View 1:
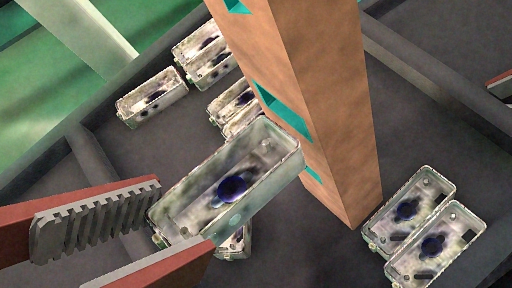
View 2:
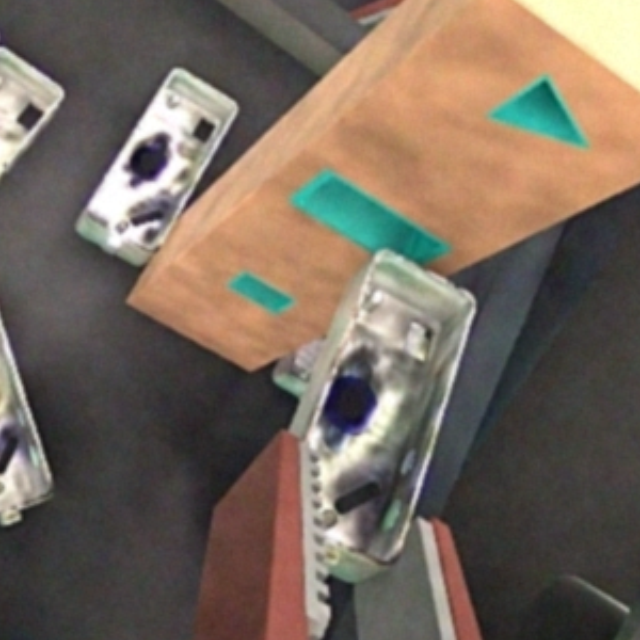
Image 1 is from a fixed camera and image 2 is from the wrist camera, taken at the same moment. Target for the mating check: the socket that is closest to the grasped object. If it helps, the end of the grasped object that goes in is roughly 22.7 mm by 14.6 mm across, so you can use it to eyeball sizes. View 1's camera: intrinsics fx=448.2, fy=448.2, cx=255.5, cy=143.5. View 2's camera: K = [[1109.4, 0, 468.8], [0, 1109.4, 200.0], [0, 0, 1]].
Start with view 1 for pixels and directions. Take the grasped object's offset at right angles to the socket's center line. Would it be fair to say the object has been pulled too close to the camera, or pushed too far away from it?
pulled
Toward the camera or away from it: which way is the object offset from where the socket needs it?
Toward
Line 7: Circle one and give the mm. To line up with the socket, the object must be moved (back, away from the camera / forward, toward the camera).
Back, away from the camera, 10.4 mm
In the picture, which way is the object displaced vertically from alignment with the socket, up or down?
Down
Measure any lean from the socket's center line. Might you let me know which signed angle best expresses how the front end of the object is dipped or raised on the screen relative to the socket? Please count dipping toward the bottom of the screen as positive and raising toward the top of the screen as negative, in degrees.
+3.4°
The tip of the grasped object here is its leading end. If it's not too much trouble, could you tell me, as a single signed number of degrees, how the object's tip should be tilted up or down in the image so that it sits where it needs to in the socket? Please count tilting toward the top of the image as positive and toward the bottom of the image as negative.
+3.4°
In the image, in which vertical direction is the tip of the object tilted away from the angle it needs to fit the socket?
Down
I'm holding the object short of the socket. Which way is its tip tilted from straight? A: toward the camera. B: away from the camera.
B
